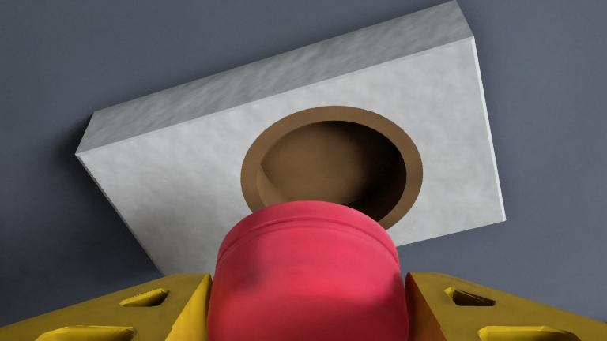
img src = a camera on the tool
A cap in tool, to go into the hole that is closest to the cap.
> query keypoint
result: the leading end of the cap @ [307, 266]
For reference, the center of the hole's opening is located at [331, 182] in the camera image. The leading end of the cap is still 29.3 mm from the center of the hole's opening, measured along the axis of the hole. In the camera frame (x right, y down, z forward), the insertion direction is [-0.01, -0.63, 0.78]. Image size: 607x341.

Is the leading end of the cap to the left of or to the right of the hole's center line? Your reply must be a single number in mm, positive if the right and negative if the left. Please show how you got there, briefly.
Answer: Leading end at [307, 266], hole at [331, 182]
Gap along the axis ≈ 29.3 mm
Pushed straight in, it lands at [305, 161]
Its miss has a component of 25.2 px to the left
Scale that way ≈ 4.69 px/mm
Offset = 25.2 / 4.69 = 5.4 mm
=> -5.4

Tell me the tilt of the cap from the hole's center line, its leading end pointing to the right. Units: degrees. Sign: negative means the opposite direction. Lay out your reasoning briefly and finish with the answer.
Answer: Leading end at [307, 266]
10 mm back along its center line: [307, 313]
If it were straight, that would be at [308, 312]
The difference has a component of 1.1 px to the left
At about 6.25 px/mm, that's 1.1 / 6.25 = 0.2 mm
Its back end leans asin(0.2 / 10) = 1° that way, so its leading end points to the right
=> +1

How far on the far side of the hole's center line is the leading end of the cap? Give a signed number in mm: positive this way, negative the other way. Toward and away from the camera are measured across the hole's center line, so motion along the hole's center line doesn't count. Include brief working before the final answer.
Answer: Leading end at [307, 266], hole at [331, 182]
Gap along the axis ≈ 29.3 mm
Pushed straight in, it lands at [305, 161]
Its miss has a component of 22.1 px nearer to the camera
Scale that way ≈ 3.63 px/mm
Offset = 22.1 / 3.63 = 6.1 mm
=> -6.1

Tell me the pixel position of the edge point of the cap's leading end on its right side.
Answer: [398, 263]

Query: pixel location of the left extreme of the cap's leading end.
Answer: [218, 268]

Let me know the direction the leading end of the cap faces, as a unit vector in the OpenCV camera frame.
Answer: [0.01, -0.63, 0.78]

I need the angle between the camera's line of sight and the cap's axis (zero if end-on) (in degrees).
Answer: 48

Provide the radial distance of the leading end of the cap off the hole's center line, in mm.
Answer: 8.1
